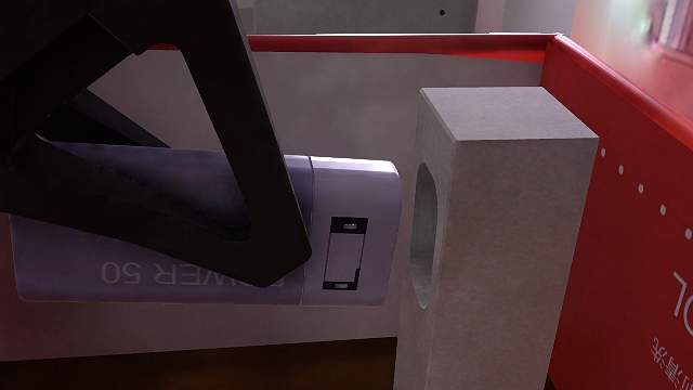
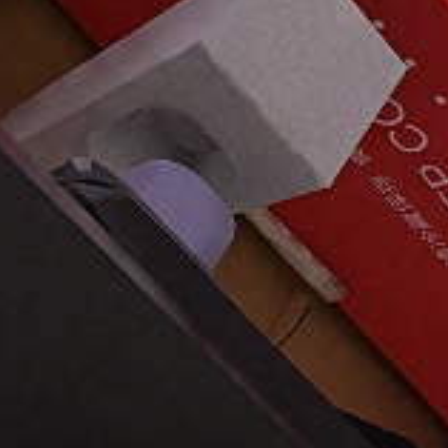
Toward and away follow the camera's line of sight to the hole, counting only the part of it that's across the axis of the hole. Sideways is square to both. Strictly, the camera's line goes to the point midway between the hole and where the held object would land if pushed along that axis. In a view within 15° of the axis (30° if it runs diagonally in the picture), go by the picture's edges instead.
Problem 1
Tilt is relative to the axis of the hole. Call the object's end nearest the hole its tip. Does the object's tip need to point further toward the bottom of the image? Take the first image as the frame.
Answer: No
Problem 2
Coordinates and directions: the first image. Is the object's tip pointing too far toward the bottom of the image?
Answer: Yes
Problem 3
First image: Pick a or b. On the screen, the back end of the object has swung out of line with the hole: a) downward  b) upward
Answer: b
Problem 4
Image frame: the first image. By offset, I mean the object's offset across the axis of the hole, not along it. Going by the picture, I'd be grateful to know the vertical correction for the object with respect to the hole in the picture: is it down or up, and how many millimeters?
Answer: Down, 0.8 mm
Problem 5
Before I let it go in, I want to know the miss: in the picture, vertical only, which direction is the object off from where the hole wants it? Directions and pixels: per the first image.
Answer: Up
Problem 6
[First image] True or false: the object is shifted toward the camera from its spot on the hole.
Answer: True
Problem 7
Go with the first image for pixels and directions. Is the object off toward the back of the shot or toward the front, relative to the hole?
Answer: Toward the front
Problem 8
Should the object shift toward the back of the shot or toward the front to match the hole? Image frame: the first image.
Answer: Toward the back
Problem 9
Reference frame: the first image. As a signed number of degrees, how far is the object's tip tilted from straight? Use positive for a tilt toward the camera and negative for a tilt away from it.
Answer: -4°
